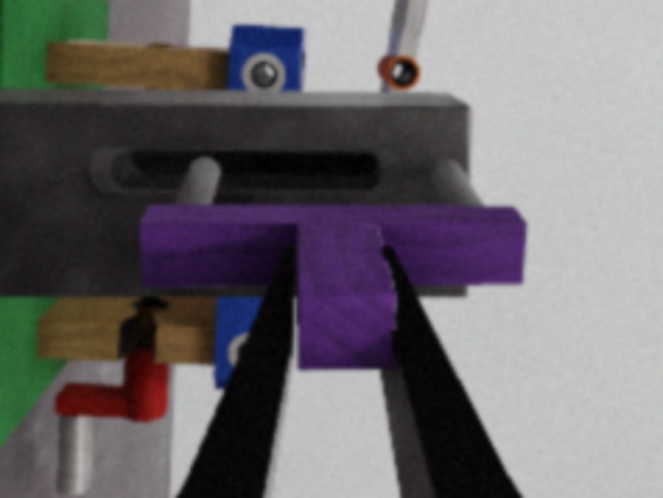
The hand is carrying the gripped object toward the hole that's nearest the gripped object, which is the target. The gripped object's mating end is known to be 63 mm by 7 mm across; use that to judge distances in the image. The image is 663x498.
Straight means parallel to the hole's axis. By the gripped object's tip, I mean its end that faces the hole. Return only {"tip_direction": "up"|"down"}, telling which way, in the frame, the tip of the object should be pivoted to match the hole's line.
{"tip_direction": "down"}
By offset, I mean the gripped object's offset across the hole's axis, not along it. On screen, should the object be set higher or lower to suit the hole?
lower
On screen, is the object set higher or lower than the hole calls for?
higher
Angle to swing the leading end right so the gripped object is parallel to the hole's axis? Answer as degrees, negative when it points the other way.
3
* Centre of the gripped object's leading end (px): x=325, y=163
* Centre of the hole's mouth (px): x=247, y=170
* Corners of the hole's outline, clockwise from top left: x=111, y=150, x=382, y=152, x=381, y=190, x=111, y=189
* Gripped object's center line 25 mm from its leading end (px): x=330, y=199
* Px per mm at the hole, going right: 4.1
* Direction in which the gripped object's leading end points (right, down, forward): [-0.08, -0.21, 0.98]
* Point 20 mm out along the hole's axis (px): x=237, y=186
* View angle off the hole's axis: 12 degrees
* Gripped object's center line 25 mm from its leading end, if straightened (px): x=325, y=183
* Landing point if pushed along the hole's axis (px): x=326, y=161
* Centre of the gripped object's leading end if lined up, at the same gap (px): x=246, y=172
